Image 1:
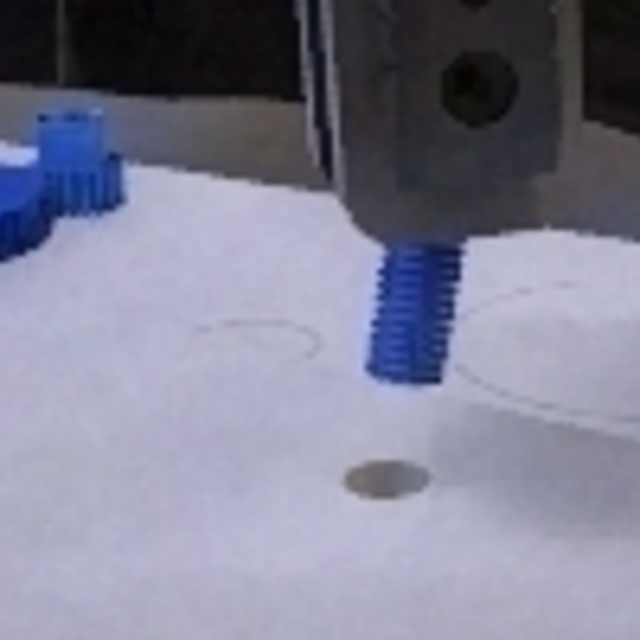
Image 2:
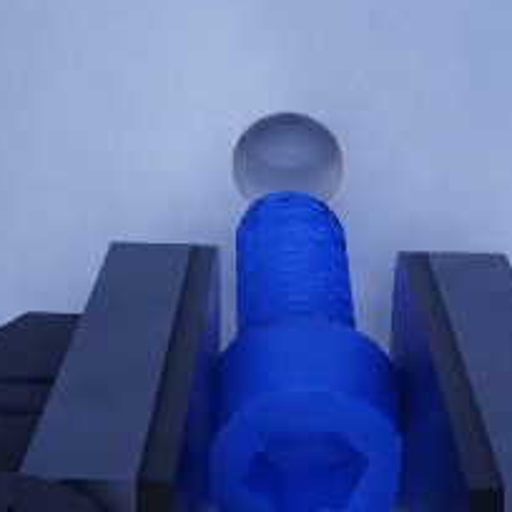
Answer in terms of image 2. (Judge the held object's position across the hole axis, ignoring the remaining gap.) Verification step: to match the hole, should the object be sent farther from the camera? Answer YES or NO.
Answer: NO
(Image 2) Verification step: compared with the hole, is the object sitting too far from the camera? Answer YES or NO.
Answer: YES
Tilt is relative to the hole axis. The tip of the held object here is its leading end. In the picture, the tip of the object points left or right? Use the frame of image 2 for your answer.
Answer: left
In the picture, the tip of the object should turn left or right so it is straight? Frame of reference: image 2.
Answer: right
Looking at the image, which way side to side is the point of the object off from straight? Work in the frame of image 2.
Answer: Left
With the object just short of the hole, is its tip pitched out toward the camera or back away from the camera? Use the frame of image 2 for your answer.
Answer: Out toward the camera
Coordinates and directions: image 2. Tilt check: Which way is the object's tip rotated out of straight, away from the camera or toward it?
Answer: The tip is rotated 10.6° toward the camera.
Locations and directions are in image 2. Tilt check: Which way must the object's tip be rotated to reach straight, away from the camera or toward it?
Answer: The tip must be rotated 10.6° away from the camera.
